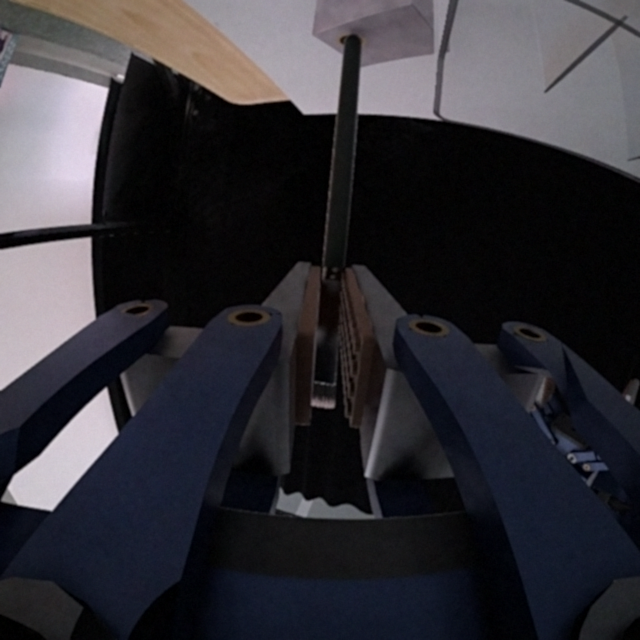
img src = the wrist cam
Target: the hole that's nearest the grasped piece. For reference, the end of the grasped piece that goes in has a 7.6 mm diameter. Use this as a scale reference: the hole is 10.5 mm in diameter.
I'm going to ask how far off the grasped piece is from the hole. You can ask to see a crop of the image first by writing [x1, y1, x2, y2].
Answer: [290, 0, 390, 100]
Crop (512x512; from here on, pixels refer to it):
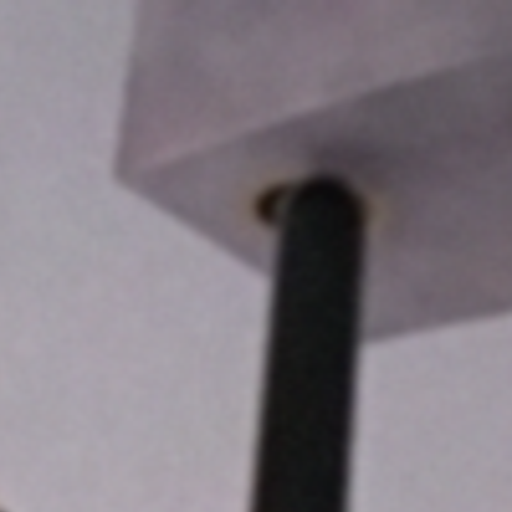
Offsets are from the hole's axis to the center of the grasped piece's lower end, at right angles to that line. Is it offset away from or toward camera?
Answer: Toward
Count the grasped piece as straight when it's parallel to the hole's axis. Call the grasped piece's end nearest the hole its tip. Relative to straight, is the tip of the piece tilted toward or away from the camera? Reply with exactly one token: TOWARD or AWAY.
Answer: AWAY
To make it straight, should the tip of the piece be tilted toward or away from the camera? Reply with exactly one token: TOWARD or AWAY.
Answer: TOWARD
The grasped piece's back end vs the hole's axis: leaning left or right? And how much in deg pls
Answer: 0°
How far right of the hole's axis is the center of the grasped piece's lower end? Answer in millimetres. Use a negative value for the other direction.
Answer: +0.8
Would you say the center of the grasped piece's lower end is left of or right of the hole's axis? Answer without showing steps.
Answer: right
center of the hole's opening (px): [314, 211]
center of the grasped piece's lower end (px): [325, 180]
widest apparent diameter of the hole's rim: 122 px
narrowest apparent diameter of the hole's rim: 61 px
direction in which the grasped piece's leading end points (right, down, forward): [0.09, -0.99, -0.12]
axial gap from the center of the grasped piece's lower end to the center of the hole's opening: 1.5 mm
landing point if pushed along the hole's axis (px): [326, 166]
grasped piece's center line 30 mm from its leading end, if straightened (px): [302, 469]
